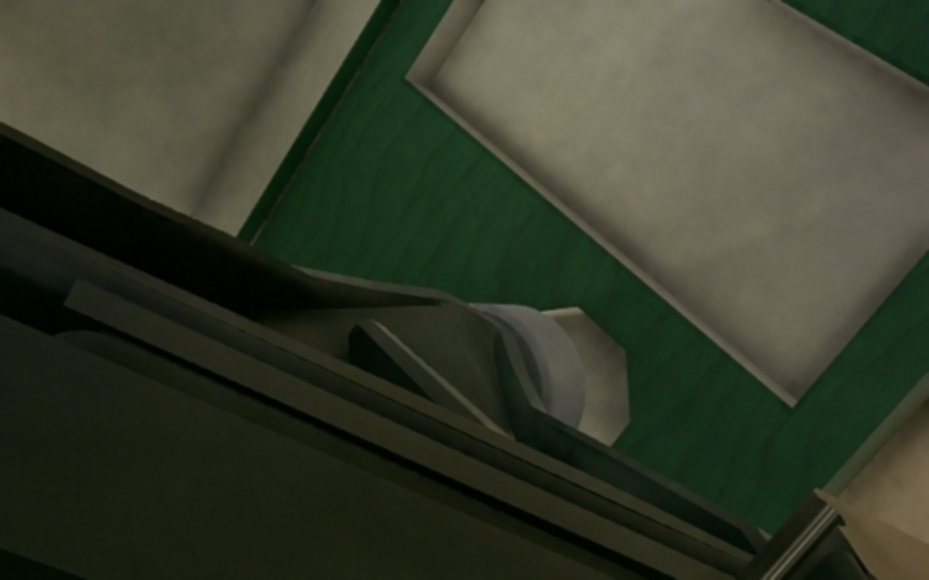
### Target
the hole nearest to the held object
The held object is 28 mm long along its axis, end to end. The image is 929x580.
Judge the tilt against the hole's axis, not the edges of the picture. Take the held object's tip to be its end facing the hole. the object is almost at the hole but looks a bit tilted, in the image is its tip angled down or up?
its tip is angled up.
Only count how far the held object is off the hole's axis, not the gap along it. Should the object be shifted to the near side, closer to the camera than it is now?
No
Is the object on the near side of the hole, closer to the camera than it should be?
Yes
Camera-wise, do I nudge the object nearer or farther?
farther
